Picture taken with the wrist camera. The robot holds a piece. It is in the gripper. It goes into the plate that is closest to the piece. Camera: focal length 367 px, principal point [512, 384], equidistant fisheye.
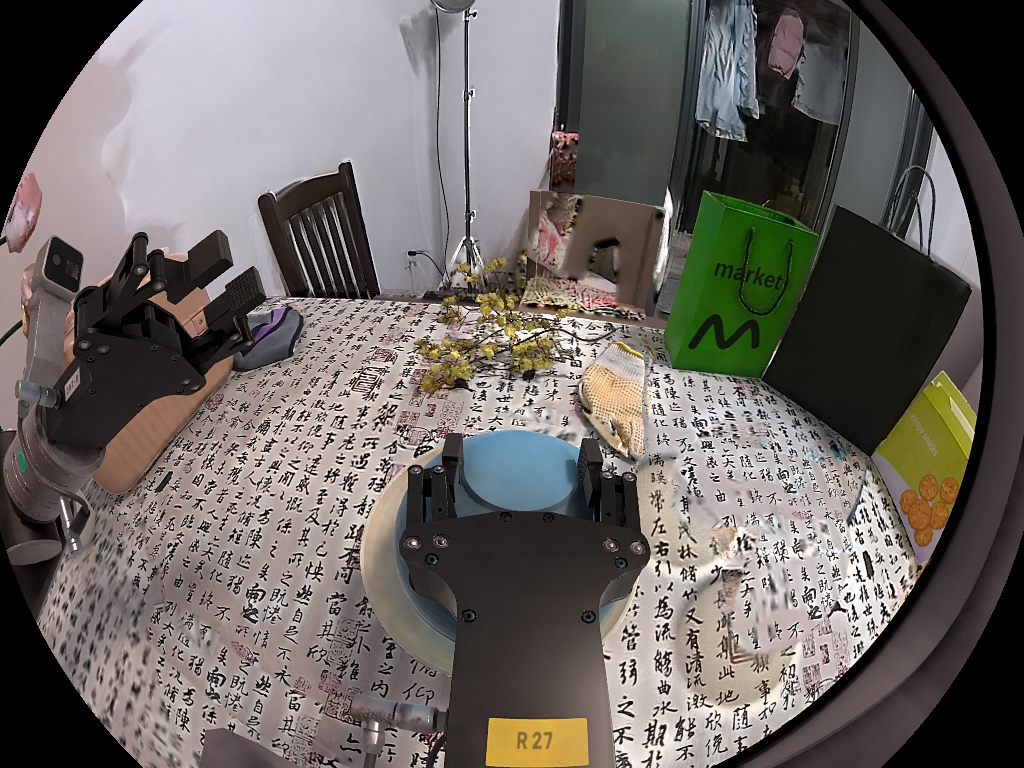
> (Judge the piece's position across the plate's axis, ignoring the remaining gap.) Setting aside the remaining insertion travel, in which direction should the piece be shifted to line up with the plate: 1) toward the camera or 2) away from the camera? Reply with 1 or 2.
2
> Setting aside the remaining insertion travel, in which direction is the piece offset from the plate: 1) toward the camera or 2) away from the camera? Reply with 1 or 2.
1
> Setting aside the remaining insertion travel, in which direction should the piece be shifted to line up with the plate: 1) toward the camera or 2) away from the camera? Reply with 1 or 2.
2
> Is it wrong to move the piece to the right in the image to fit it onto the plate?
Yes
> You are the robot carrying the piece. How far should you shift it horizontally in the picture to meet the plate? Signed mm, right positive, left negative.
-9 mm
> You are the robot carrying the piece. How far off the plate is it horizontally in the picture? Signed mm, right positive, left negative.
+9 mm
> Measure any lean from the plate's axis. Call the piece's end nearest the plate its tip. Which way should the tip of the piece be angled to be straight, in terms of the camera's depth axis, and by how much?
Away from the camera, 11°
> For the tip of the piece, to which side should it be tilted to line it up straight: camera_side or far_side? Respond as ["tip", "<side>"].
["tip", "far_side"]
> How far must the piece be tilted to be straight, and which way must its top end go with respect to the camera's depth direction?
11 degrees, top end toward the camera
